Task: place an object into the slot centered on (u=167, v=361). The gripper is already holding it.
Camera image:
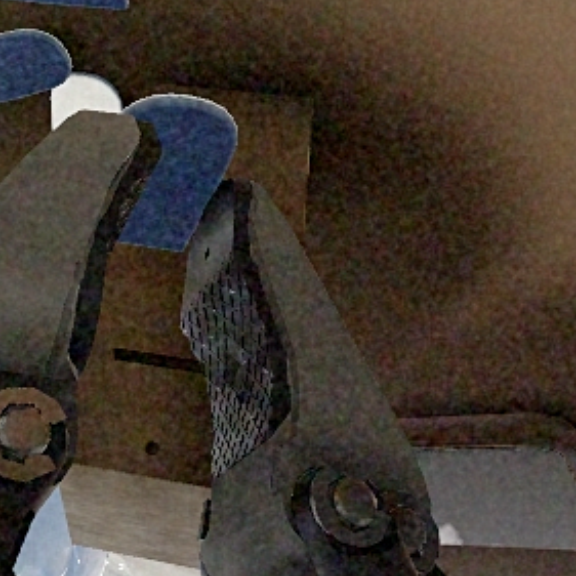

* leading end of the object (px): (126, 239)
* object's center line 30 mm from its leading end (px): (176, 131)
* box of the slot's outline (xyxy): [110, 347, 223, 376]
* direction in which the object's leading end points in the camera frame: [-0.19, 0.55, 0.81]
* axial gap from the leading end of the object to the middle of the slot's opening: 26 mm
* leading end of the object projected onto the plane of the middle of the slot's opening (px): (130, 322)

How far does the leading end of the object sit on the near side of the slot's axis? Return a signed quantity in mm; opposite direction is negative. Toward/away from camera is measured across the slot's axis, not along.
-8

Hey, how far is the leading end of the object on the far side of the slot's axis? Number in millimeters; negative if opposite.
8

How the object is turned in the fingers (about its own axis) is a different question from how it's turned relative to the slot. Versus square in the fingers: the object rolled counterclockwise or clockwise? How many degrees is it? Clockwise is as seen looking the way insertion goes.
counterclockwise, 1°

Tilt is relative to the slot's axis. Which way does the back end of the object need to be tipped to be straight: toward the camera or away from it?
The back end needs to be tipped away from the camera.

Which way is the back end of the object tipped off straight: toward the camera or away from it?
The back end is tipped toward the camera.

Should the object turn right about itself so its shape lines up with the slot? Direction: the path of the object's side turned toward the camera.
no

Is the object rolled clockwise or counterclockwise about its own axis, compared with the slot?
counterclockwise
